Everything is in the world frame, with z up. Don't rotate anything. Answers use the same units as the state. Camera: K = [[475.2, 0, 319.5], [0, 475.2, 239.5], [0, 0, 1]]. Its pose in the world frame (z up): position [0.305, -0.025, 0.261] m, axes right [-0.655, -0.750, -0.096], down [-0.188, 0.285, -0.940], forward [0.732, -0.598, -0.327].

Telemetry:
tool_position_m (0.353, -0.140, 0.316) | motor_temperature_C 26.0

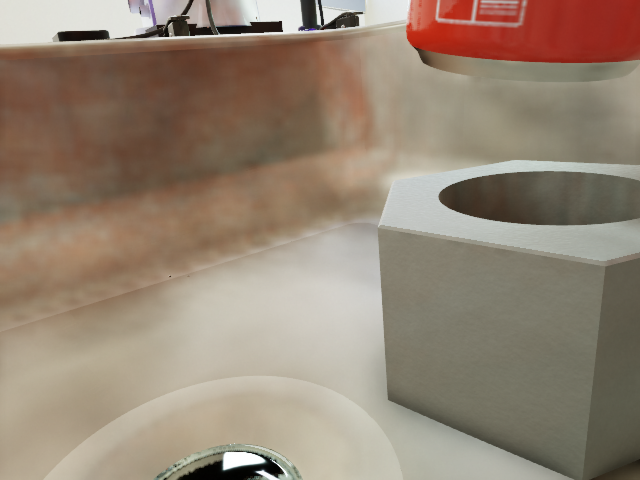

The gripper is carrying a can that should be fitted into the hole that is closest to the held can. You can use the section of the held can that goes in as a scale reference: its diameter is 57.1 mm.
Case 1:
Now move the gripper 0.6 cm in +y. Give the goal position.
(0.353, -0.134, 0.316)

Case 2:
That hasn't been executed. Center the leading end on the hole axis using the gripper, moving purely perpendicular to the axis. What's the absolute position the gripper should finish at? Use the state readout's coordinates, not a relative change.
(0.350, -0.151, 0.316)
